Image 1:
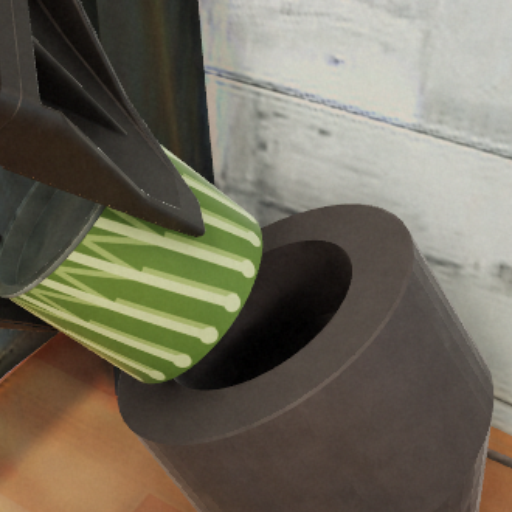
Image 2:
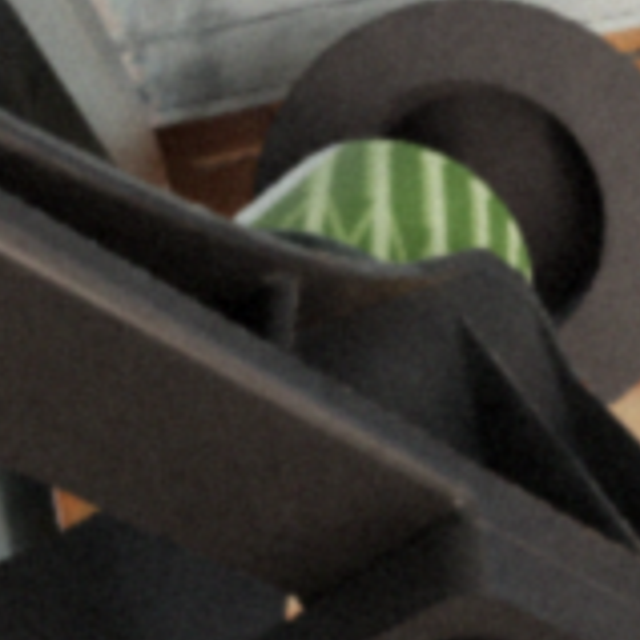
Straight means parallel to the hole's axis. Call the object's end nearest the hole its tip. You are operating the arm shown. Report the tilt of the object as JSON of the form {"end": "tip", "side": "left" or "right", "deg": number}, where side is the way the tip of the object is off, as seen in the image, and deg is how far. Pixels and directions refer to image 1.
{"end": "tip", "side": "right", "deg": 17}

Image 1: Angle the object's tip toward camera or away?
toward

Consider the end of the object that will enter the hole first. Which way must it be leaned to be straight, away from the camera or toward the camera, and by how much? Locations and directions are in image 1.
Toward the camera, 4°

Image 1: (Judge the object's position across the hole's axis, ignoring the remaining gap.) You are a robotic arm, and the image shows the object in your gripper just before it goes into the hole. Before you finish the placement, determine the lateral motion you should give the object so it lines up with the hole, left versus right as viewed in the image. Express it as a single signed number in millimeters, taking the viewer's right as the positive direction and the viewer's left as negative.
+14 mm

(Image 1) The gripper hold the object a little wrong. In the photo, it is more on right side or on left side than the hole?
Left side

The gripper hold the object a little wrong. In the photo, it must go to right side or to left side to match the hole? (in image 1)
Right side

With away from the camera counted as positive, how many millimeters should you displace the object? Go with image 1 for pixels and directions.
-9 mm
